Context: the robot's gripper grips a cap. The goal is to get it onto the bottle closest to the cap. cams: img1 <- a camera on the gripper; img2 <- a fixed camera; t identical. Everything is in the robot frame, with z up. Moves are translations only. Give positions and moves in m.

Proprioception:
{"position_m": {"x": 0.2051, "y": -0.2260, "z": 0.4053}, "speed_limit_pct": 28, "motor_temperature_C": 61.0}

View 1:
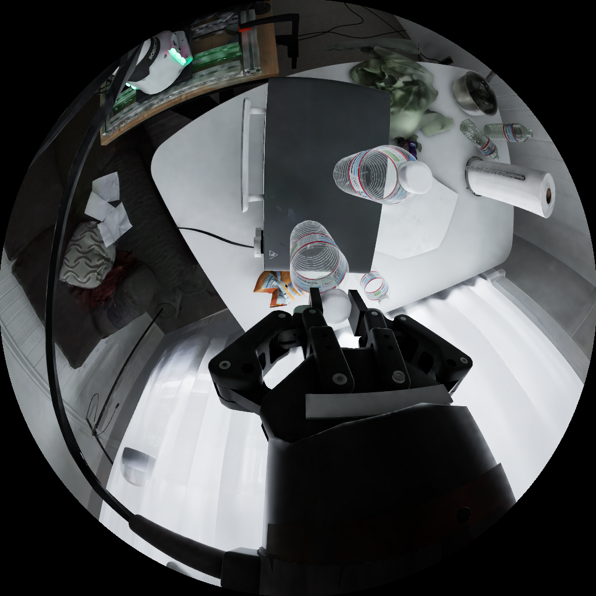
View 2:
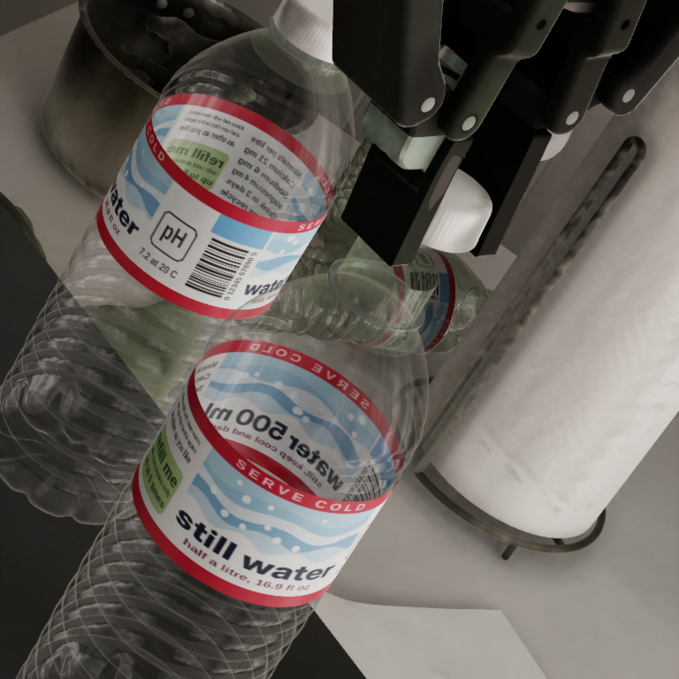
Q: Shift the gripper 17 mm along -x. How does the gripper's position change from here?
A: {"x": -0.0170, "y": 0.0000, "z": 0.0000}
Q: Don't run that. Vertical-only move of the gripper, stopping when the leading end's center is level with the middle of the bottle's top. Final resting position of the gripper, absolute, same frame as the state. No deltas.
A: {"x": 0.2051, "y": -0.2260, "z": 0.3820}
